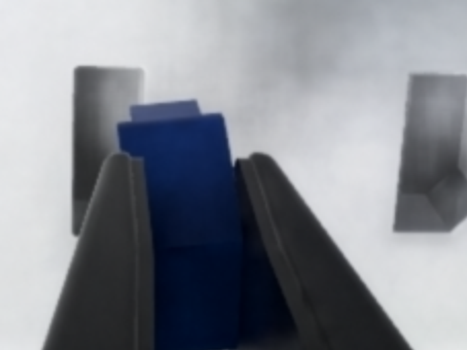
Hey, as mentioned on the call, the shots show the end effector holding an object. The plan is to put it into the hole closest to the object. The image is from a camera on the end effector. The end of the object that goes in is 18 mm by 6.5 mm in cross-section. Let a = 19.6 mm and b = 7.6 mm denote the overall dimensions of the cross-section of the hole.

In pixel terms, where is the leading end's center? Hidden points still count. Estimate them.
(171,190)
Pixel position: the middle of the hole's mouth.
(108,153)
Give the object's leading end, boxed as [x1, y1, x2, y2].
[129, 99, 210, 278]
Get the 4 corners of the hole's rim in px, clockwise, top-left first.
(73,66), (145,67), (140,236), (72,236)
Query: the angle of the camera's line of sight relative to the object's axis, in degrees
20°
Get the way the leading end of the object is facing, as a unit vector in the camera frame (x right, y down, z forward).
[-0.08, -0.31, 0.95]
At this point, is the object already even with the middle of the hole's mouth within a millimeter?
no
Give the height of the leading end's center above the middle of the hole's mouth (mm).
14 mm
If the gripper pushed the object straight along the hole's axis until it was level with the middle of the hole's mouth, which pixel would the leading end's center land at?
(162,142)
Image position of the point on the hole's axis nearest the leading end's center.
(111,202)
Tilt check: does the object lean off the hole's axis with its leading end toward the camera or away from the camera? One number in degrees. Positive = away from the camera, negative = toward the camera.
2
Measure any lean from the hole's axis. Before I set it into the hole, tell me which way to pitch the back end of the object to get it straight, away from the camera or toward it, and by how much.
Away from the camera by 2°
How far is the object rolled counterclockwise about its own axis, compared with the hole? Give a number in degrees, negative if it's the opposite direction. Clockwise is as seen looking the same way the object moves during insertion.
7
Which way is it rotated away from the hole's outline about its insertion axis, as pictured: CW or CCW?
CCW
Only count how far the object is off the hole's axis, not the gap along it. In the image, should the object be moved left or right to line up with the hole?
Left
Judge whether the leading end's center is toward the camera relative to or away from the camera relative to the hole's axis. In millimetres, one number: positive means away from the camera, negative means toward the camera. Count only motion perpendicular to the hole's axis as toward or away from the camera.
0
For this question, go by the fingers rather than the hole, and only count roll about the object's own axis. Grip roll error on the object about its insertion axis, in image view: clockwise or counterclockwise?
counterclockwise
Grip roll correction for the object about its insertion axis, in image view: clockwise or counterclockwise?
clockwise
